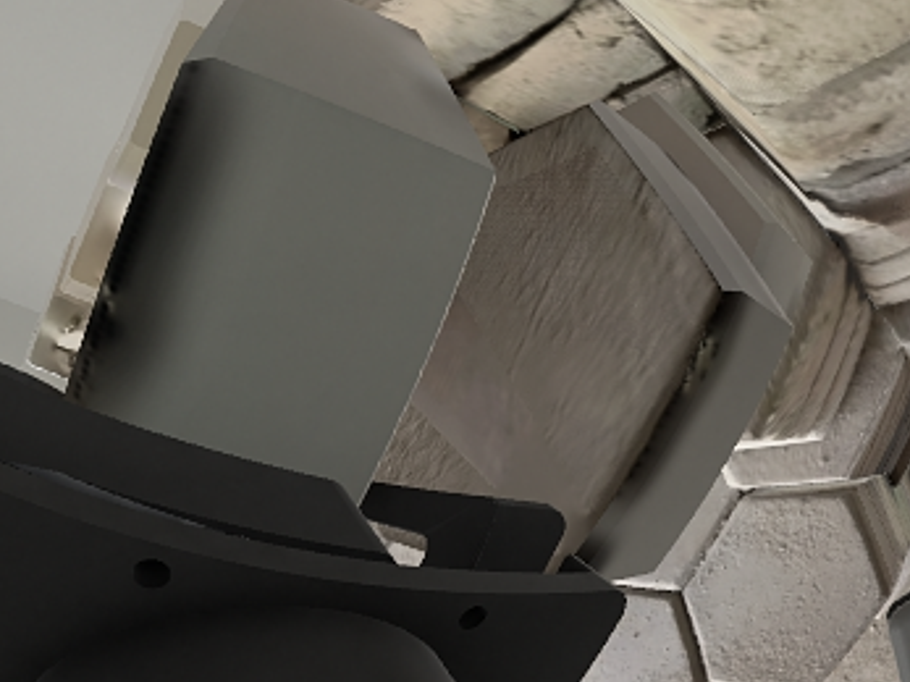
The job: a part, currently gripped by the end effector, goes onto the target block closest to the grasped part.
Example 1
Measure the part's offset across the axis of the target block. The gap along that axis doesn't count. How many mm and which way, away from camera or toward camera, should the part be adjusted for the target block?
10.2 mm toward the camera.

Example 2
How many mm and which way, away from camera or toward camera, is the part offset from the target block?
10.2 mm away from the camera.

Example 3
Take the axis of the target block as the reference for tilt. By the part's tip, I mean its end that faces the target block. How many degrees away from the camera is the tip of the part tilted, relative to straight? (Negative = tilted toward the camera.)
-11.7°

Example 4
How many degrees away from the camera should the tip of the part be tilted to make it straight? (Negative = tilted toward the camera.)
11.7°

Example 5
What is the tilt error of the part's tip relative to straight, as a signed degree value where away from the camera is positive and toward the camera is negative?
-11.7°

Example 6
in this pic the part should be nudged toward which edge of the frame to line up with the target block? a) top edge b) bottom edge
a

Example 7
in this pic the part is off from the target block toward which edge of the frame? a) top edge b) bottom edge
b
